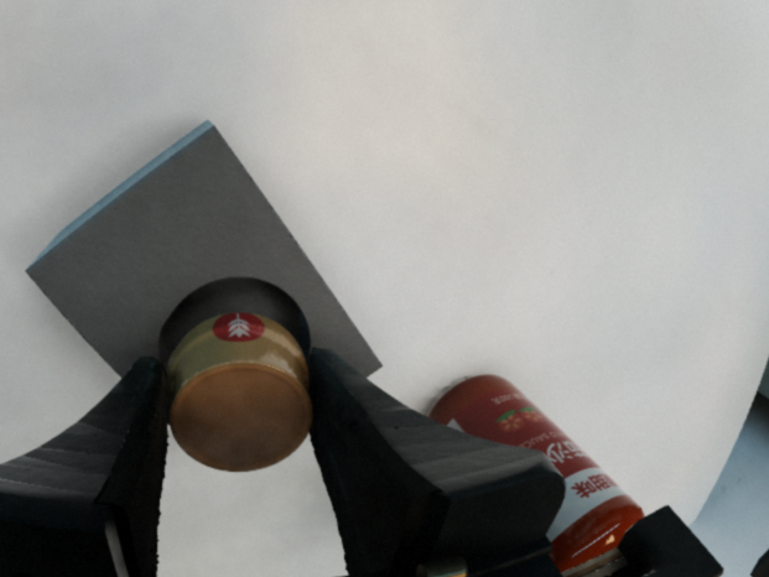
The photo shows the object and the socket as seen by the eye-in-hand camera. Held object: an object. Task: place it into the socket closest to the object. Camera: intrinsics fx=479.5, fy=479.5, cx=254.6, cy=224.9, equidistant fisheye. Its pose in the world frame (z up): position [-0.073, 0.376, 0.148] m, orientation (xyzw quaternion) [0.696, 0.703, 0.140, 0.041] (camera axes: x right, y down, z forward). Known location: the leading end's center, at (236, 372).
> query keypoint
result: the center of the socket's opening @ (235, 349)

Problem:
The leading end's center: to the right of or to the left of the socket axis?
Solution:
Left
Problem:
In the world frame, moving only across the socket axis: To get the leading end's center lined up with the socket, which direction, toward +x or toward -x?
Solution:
-x
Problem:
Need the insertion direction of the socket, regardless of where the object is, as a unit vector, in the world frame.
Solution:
[0.00, 0.00, -1.00]
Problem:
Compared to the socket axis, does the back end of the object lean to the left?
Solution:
Yes
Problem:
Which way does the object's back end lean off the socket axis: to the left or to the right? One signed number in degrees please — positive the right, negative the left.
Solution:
-3
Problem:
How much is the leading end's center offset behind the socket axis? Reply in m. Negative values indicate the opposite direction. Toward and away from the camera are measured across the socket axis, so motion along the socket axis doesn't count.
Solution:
0.0052
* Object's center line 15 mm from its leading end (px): (240, 405)
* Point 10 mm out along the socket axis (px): (239, 368)
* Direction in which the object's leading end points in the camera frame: [-0.08, -0.25, 0.96]
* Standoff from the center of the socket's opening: 0.0034 m
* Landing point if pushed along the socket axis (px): (235, 365)
